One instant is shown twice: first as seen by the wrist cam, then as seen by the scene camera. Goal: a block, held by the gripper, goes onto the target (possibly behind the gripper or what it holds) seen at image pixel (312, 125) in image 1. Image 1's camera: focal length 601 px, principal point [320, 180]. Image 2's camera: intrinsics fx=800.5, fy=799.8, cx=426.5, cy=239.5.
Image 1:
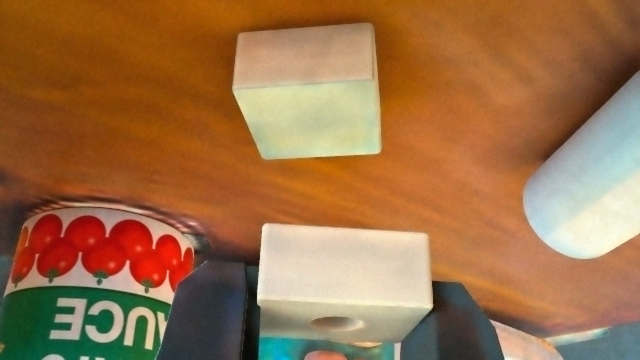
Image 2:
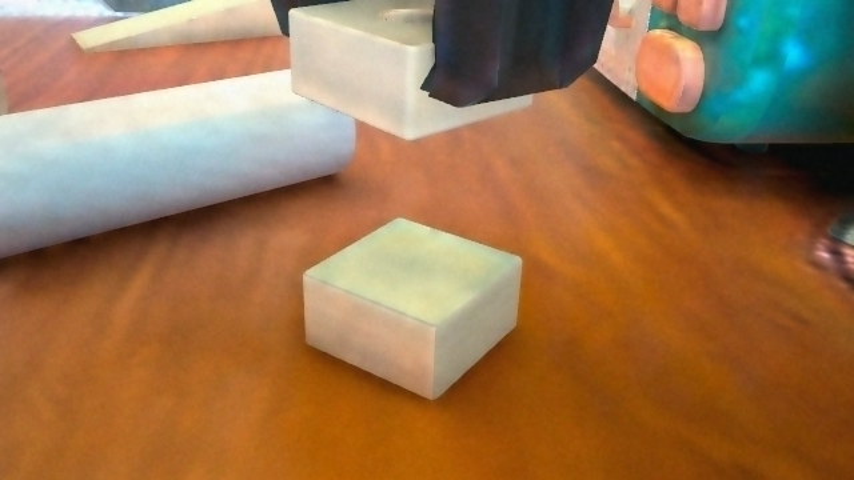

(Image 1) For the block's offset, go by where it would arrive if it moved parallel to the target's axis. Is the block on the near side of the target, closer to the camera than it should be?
No
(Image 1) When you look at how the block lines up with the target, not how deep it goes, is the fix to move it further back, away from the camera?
No
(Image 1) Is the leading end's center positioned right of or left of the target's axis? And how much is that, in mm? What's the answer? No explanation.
6.0 mm right
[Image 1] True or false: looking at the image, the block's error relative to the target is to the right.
True
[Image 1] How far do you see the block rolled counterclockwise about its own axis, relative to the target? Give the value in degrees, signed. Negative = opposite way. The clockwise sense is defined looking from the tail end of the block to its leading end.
-12
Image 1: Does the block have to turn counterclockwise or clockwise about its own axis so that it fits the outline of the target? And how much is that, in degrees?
12 deg counterclockwise
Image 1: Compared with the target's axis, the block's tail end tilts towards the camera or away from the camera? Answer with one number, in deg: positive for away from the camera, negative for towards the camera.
0
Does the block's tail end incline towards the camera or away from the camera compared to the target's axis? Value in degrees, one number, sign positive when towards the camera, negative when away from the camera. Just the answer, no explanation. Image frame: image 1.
0
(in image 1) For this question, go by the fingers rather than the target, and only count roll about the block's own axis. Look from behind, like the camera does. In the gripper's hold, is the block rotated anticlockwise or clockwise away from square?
It's rotated anticlockwise by 3 degrees.
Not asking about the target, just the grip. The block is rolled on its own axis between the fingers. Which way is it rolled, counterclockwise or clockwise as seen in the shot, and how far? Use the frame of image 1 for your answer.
Counterclockwise, 3°
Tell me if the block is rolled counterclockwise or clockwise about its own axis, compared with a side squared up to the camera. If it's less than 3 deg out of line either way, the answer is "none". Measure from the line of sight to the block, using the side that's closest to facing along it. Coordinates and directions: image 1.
clockwise
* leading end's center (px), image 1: [338, 254]
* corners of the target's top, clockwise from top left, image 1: [229, 89], [375, 79], [382, 155], [261, 161]
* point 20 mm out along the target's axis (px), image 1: [310, 206]
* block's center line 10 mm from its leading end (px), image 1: [337, 301]
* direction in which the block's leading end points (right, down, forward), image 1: [0.03, -0.89, 0.46]
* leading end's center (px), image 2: [411, 99]
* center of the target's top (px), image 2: [415, 264]
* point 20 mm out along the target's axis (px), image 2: [418, 162]
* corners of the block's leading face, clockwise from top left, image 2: [289, 93], [413, 66], [534, 106], [408, 143]
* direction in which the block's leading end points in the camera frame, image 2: [-0.04, 0.89, 0.46]
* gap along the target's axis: 28.7 mm
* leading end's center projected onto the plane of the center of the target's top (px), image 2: [407, 245]
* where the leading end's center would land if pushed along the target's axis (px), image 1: [338, 135]
